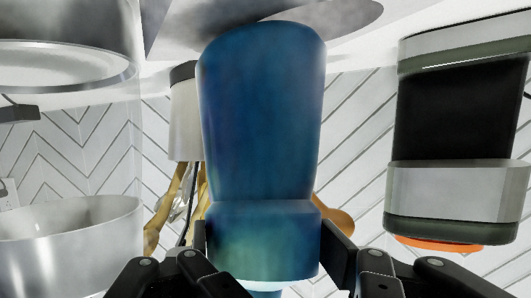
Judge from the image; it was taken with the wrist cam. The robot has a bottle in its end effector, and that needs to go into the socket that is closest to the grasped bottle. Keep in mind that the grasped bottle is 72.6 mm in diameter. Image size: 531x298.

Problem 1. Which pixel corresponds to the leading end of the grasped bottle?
(257, 58)

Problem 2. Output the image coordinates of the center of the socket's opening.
(303, 30)

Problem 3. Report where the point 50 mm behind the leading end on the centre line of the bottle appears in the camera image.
(258, 144)

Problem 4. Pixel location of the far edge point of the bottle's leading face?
(261, 82)

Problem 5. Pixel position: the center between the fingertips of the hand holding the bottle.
(258, 230)

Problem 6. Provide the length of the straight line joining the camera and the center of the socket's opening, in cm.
19.8 cm

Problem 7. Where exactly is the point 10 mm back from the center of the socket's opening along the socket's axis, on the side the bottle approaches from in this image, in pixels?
(303, 50)

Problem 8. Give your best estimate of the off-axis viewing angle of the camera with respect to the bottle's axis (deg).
62.8°

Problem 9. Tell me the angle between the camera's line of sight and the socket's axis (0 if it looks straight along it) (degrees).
74.9°

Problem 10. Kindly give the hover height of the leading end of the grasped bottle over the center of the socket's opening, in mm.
11.2 mm

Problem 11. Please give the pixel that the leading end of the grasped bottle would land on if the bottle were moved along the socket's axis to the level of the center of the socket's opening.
(256, 36)

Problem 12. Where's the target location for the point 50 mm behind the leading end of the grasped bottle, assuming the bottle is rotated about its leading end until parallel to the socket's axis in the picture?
(259, 146)

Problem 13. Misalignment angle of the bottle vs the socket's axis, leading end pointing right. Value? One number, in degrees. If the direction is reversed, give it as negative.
-0.8

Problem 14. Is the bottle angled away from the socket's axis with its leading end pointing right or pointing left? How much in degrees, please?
left, 0.8°

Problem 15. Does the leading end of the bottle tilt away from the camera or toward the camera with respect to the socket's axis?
away

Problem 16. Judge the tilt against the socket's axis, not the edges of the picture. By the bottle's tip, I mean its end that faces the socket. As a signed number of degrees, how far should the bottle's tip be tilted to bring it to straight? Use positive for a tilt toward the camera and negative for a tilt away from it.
+14.9°

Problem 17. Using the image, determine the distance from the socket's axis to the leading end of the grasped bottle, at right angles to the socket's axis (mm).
25.3 mm
